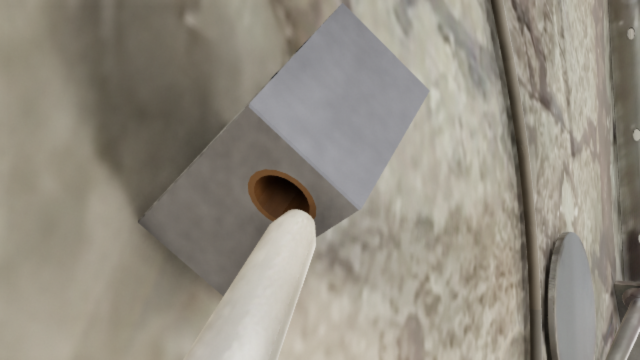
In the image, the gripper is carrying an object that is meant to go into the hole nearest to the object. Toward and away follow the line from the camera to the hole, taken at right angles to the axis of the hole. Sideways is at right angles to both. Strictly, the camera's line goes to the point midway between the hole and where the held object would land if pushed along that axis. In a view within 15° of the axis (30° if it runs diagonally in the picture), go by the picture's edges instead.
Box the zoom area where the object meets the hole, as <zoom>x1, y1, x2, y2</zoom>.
<zoom>130, 60, 430, 360</zoom>
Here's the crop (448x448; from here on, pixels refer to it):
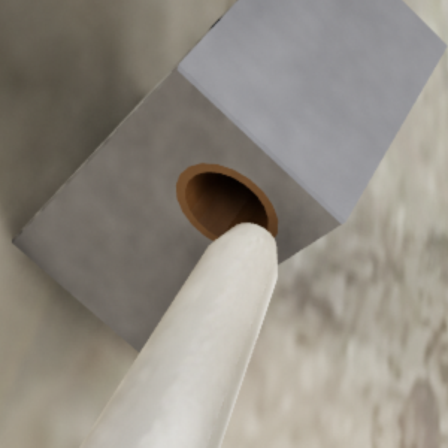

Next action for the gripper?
Tilt the object's tail end 5° left and 9° farther from the camera, pivoting on its leading end. Move the object 5.2 mm left and 4.0 mm farther from the camera. Then guide it straight in.

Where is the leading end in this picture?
[253, 239]

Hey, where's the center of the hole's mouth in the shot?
[226, 208]

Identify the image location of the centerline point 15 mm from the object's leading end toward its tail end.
[214, 321]

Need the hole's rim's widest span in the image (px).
94

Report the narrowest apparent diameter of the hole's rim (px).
59

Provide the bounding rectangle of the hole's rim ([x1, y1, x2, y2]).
[185, 172, 268, 243]

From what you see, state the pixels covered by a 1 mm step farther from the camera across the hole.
4.8

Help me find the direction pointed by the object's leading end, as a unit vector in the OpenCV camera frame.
[0.27, -0.56, 0.78]

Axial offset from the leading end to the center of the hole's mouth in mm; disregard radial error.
4.8 mm

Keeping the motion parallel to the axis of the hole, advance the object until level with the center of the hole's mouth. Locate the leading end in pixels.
[270, 215]

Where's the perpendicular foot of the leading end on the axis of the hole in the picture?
[209, 232]

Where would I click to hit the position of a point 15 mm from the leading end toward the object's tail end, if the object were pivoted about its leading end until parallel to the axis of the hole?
[196, 325]
